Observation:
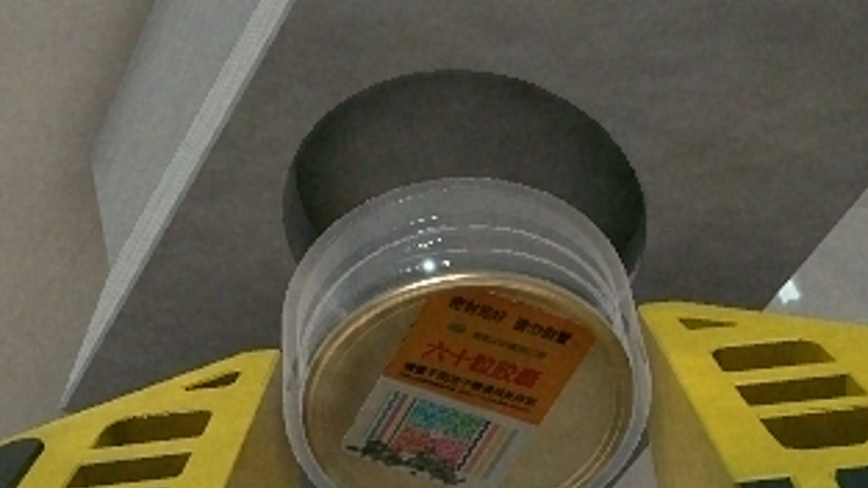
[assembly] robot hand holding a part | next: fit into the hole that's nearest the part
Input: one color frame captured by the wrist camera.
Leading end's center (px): (457, 321)
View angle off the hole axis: 37°

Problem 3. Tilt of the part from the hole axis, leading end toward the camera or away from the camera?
Away
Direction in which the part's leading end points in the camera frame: [-0.06, -0.54, 0.84]
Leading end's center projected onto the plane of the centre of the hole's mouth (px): (467, 242)

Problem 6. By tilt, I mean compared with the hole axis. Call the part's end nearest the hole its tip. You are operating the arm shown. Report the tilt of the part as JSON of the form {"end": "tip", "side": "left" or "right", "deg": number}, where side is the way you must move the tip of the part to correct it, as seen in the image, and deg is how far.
{"end": "tip", "side": "right", "deg": 9}

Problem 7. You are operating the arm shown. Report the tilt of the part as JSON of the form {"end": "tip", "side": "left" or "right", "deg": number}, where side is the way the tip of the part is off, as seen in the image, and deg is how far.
{"end": "tip", "side": "left", "deg": 9}

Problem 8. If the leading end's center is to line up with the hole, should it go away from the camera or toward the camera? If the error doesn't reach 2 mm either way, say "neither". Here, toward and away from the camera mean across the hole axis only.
Toward
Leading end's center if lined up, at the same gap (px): (451, 303)
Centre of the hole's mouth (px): (463, 224)

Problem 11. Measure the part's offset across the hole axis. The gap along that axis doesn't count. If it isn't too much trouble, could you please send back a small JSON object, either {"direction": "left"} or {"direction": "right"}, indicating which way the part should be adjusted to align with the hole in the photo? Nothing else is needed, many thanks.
{"direction": "left"}

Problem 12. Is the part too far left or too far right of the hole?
right
